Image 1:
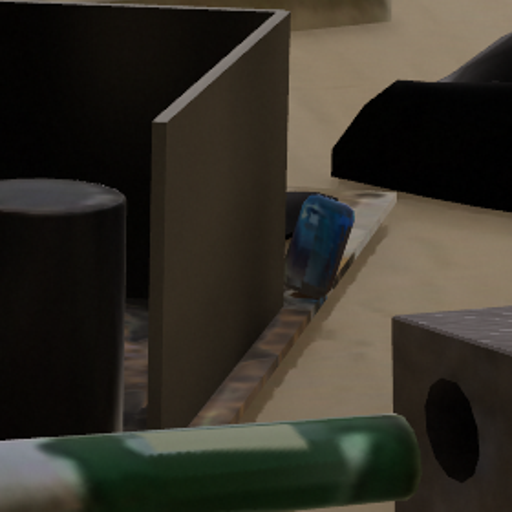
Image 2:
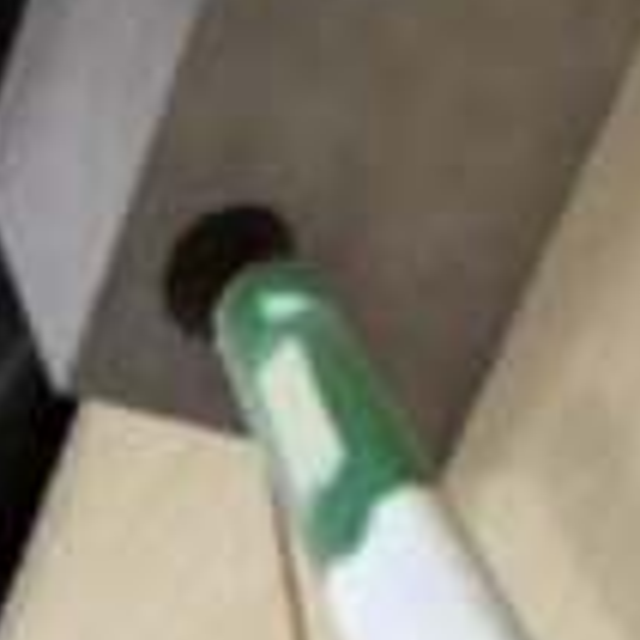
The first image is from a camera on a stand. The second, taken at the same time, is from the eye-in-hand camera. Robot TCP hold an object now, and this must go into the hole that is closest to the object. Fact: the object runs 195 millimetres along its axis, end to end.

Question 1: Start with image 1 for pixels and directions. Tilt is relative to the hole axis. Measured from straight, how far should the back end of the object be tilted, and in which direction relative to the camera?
2°, away from the camera

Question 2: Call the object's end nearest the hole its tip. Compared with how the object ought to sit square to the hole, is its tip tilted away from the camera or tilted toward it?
Away from the camera

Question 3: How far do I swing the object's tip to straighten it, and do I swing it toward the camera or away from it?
2°, toward the camera

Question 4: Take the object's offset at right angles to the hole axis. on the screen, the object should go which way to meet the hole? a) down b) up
b
